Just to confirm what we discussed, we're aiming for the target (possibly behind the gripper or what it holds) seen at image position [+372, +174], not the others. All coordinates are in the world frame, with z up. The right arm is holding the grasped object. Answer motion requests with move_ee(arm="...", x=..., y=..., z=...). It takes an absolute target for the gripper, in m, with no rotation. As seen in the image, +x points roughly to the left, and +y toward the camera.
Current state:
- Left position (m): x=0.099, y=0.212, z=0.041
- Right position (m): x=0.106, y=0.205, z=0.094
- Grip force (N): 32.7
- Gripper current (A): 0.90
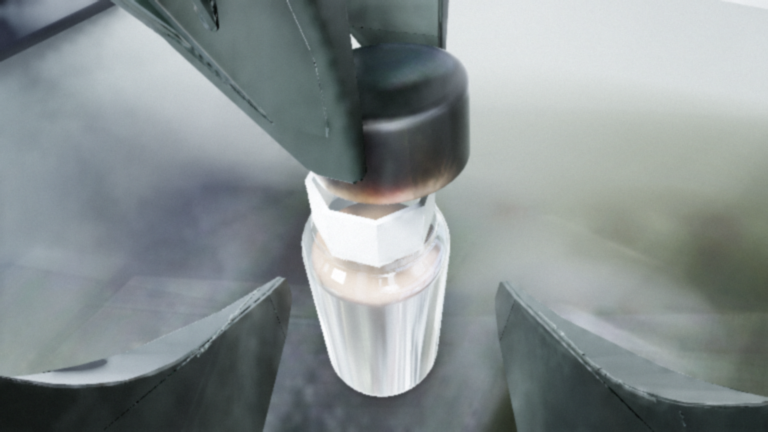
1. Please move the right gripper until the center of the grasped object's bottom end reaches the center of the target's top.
move_ee(arm="right", x=0.111, y=0.207, z=0.089)
